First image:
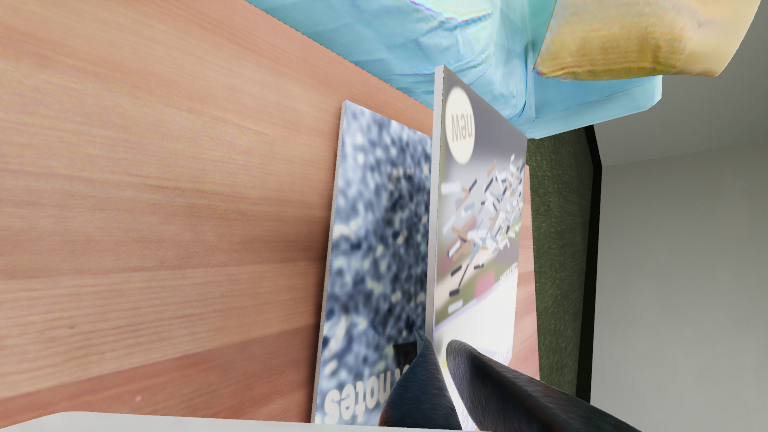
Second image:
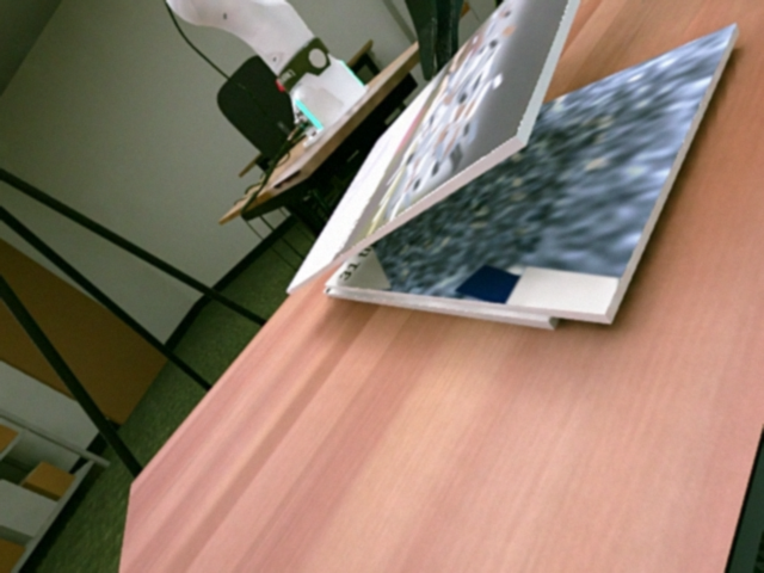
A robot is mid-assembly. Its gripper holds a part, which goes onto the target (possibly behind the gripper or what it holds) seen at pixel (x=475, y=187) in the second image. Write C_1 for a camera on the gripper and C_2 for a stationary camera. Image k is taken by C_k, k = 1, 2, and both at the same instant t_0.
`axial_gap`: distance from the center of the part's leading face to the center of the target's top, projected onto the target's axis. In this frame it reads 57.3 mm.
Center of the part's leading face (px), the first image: [486, 272]
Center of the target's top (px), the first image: [419, 261]
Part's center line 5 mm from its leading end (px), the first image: [492, 274]
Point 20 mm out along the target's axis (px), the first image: [436, 263]
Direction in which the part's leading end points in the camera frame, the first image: [-0.75, -0.08, 0.65]
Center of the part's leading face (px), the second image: [411, 145]
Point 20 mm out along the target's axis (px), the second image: [460, 167]
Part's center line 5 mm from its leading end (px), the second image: [405, 141]
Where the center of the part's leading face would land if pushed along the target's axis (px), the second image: [457, 206]
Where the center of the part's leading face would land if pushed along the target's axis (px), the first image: [431, 266]
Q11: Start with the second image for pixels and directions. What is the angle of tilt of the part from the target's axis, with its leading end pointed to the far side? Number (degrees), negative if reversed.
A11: -1
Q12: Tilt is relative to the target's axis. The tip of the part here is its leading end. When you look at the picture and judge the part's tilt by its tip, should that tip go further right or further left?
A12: The tip should go further left.
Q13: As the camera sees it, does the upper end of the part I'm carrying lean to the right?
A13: No
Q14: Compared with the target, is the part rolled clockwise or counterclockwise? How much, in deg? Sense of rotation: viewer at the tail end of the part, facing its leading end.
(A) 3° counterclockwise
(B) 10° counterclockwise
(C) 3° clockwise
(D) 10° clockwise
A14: B
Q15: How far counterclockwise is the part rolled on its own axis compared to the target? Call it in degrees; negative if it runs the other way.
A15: 10
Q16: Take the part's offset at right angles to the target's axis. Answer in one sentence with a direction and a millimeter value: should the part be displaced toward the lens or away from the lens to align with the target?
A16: It should be displaced 8 mm away from the lens.
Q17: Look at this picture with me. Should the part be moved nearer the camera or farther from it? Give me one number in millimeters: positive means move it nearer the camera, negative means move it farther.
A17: -8 mm
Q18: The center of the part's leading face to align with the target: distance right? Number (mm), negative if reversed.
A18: 18
